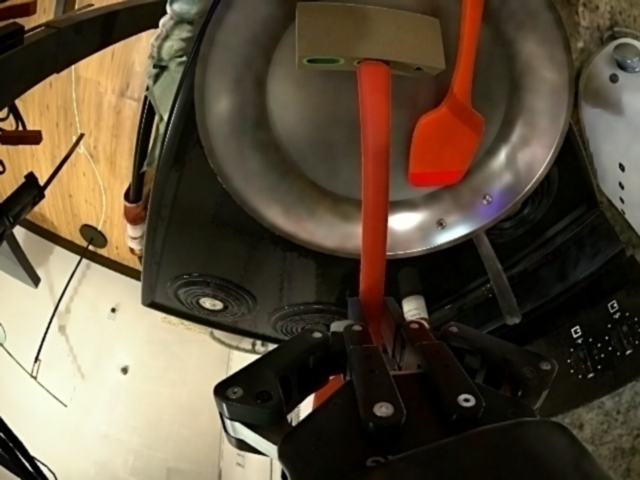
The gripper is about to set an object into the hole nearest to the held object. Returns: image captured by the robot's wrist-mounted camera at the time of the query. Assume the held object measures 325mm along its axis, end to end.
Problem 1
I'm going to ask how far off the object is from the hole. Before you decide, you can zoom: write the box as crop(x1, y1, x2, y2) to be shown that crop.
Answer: crop(290, 0, 460, 170)
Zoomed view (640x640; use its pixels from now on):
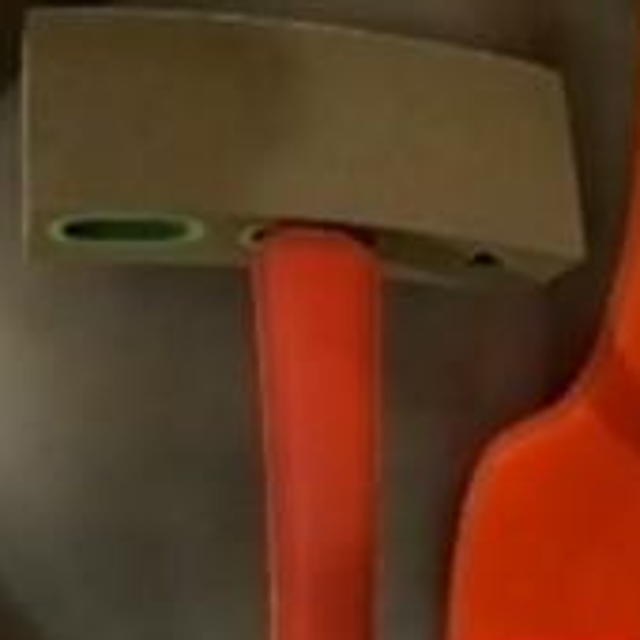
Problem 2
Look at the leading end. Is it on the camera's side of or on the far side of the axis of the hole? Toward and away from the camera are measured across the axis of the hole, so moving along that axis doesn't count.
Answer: Camera's side
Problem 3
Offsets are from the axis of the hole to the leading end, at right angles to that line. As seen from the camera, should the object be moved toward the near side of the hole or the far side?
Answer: far
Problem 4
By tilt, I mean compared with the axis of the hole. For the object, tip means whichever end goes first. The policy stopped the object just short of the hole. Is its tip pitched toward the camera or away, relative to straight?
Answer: Its tip is pitched away from the camera.
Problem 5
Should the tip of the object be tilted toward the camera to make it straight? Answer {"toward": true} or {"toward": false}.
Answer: {"toward": true}
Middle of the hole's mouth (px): (314,239)
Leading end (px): (314,235)
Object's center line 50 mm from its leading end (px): (322,525)
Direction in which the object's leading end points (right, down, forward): [0.01, -0.99, -0.15]
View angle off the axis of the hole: 68.4°
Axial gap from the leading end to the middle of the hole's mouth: 2 mm
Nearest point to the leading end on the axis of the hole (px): (315,251)
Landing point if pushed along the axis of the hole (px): (313,223)
